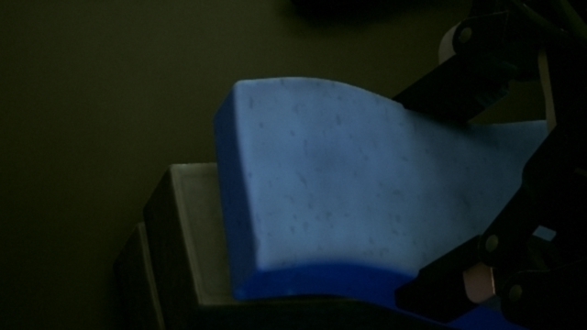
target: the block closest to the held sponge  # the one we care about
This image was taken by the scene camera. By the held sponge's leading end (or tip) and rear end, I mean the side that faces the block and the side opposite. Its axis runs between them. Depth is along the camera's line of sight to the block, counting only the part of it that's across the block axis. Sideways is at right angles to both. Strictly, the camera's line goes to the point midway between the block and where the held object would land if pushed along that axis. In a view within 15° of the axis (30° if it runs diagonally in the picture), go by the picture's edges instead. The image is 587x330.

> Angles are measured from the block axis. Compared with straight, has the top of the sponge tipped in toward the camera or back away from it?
It has tipped 2 degrees back away from the camera.

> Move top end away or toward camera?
toward

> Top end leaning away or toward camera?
away

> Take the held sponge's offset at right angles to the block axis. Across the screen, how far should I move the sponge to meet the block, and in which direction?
2.1 mm to the left

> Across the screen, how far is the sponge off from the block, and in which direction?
2.1 mm to the right

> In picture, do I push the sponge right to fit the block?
No

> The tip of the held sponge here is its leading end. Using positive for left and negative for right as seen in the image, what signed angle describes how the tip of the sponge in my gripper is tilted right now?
2°

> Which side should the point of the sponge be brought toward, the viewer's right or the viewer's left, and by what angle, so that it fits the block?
The viewer's right, 2°

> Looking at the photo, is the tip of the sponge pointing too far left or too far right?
It's pointing too far left.

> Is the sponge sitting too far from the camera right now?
No

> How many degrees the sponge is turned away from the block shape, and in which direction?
9° clockwise

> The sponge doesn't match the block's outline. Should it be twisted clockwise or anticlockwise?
anticlockwise
